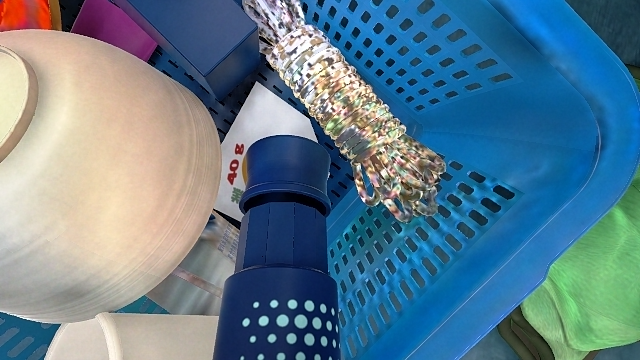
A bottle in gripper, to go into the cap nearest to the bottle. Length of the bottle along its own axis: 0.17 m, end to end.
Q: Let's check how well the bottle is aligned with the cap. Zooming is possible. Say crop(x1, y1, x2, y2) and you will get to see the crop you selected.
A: crop(180, 80, 460, 360)
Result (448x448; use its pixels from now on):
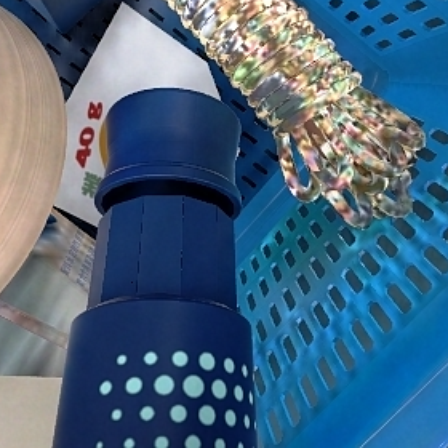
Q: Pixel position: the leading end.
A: (167, 229)
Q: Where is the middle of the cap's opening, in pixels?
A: (168, 208)
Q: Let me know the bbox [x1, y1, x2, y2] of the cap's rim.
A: [101, 179, 234, 232]
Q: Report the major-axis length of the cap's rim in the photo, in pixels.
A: 133 px
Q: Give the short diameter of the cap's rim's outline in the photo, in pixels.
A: 52 px
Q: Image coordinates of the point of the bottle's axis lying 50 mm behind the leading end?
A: (158, 406)
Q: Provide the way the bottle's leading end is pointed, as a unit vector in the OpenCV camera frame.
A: [-0.02, -0.81, 0.58]
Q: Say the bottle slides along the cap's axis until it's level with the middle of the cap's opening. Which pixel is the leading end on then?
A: (169, 202)
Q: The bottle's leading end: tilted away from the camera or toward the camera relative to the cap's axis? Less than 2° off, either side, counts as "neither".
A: away
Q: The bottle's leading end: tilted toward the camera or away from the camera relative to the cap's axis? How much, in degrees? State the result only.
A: away, 7°
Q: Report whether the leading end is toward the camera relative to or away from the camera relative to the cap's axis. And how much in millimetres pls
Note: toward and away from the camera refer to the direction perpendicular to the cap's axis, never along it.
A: toward, 5.2 mm
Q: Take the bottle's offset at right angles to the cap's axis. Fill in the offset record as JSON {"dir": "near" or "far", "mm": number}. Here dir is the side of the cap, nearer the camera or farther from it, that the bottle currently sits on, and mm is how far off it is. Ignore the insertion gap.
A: {"dir": "near", "mm": 5.2}
